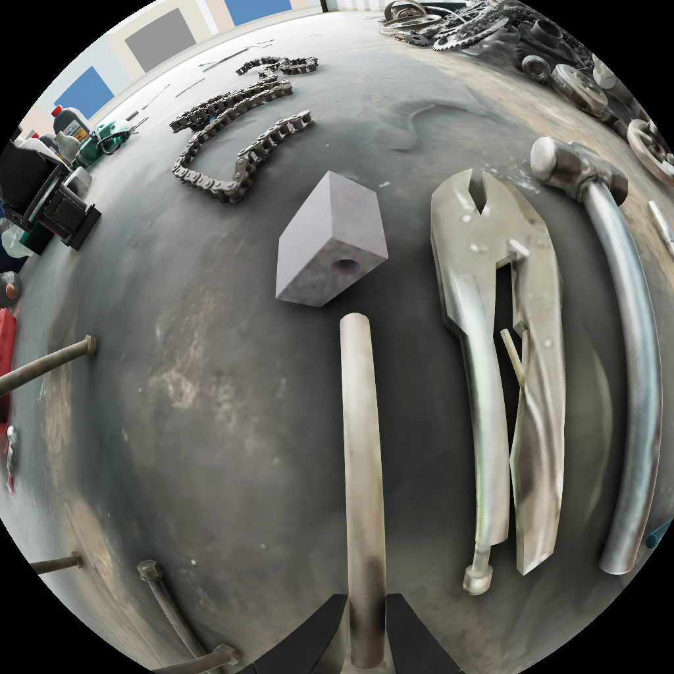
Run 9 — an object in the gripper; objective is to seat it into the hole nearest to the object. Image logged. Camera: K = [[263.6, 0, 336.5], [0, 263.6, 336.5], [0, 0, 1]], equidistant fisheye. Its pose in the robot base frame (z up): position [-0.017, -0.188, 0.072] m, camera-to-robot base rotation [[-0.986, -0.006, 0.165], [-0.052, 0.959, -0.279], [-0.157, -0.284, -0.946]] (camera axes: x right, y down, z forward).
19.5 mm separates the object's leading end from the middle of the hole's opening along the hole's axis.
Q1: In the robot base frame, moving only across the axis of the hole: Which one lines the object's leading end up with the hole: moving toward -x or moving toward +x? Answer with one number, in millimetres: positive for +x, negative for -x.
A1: 1.6
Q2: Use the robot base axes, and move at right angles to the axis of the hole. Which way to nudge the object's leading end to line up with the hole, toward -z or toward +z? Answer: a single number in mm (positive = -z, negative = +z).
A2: -2.6
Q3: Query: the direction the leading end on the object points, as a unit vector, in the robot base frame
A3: [0.11, -0.97, -0.23]
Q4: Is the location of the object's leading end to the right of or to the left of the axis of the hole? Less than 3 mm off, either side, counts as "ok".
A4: ok
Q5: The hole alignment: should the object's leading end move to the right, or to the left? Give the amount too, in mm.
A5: 1.8 mm left
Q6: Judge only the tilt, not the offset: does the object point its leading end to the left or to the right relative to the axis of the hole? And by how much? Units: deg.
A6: 0.2° right
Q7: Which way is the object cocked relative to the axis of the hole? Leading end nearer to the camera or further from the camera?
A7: Further
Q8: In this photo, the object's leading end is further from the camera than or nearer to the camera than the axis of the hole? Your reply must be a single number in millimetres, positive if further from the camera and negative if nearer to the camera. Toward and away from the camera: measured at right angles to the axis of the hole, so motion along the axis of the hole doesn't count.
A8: 2.5
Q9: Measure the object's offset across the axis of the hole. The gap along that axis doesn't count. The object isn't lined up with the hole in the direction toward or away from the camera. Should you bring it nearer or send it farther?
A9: Nearer
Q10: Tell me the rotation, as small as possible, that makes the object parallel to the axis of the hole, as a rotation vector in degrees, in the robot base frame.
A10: [-13, -1, -1]
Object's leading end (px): (354, 319)
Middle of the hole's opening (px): (345, 267)
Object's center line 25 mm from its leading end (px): (358, 388)
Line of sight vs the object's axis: 55.9°
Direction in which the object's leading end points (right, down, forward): [-0.03, -0.86, 0.51]
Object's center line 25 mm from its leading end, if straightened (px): (359, 392)
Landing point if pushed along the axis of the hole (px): (350, 270)
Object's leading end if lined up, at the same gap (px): (348, 316)
